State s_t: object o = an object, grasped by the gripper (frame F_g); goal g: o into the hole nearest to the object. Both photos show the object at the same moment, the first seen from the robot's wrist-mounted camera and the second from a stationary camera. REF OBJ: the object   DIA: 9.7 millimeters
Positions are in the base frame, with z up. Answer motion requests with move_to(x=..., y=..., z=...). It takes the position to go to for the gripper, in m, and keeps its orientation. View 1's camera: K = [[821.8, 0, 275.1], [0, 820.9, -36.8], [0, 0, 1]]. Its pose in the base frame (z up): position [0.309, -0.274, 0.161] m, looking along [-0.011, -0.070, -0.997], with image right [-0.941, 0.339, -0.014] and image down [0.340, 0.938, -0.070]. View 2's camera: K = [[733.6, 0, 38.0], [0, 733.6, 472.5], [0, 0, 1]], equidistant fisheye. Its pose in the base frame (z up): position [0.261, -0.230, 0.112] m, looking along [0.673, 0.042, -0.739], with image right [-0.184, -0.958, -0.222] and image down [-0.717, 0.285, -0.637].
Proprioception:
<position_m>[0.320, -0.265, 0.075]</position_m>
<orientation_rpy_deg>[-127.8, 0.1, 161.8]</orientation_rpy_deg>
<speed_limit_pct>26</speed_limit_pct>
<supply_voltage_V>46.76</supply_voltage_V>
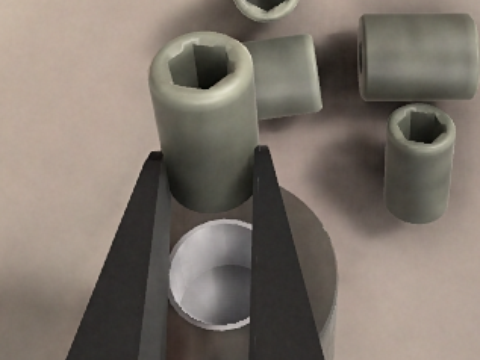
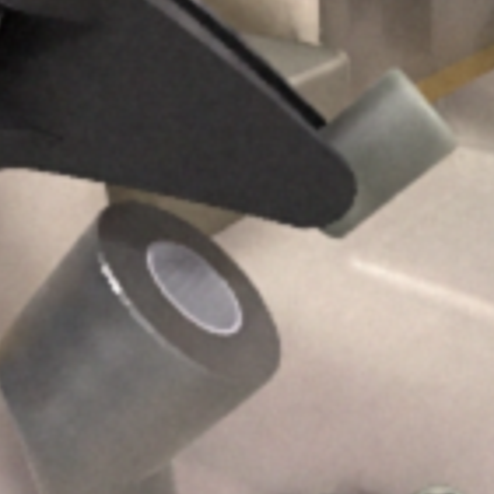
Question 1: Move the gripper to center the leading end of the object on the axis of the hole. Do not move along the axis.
move_to(x=0.321, y=-0.263, z=0.077)
